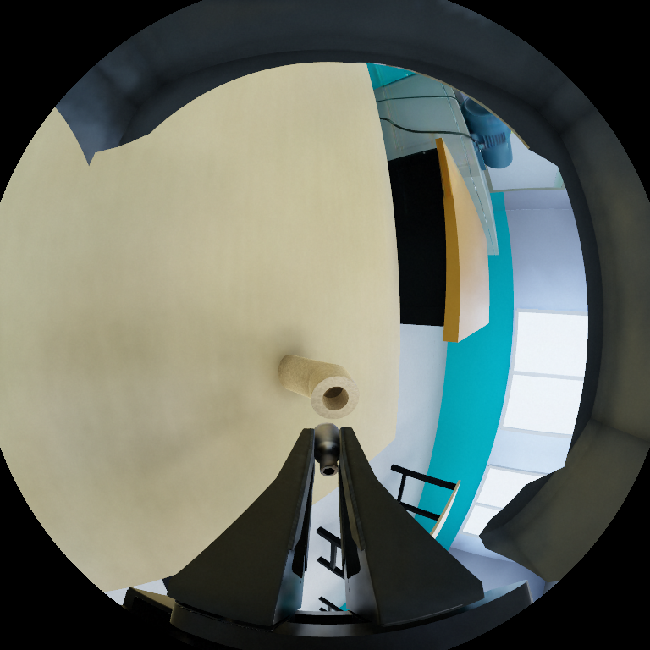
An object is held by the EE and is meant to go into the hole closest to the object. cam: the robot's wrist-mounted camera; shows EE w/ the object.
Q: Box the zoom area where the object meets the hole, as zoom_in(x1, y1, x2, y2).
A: zoom_in(240, 340, 380, 480)
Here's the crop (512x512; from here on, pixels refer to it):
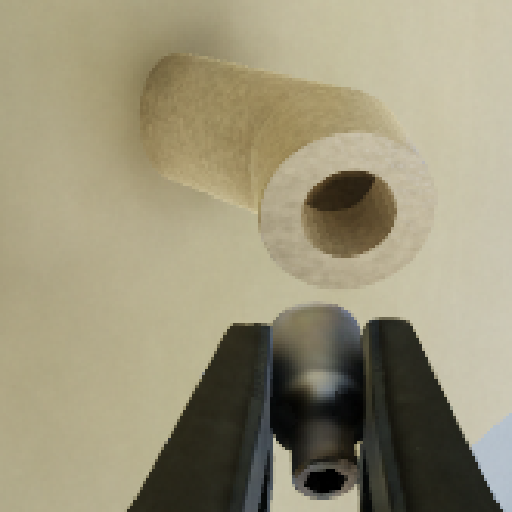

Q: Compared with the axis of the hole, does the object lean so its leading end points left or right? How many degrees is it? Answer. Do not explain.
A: Right, 5°

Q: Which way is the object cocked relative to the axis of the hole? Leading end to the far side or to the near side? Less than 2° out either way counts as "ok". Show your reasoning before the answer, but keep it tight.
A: Leading end at (313, 335)
20 mm back along its center line: (323, 457)
If it were straight, that would be at (337, 441)
The difference has a component of 13.2 px to the far side
At about 6.68 px/mm, that's 13.2 / 6.68 = 2.0 mm
Its back end leans asin(2.0 / 20) = 6° that way, so its leading end points to the near side
Answer: Near side

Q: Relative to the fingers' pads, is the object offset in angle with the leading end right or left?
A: Left

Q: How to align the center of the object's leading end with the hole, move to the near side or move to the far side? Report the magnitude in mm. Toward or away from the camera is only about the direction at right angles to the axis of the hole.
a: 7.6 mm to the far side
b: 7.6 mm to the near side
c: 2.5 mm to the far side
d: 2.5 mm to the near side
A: b

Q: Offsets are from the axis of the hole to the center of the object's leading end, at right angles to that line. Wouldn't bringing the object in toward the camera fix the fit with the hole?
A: Yes

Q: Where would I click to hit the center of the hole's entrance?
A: (349, 214)

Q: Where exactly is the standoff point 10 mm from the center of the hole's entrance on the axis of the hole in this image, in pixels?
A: (362, 250)

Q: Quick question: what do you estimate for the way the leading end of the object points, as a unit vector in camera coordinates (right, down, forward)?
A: [-0.05, -0.28, 0.96]

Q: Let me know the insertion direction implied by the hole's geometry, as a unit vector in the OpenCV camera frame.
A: [-0.12, -0.17, 0.98]

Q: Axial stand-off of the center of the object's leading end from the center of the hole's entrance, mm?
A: 14.2 mm
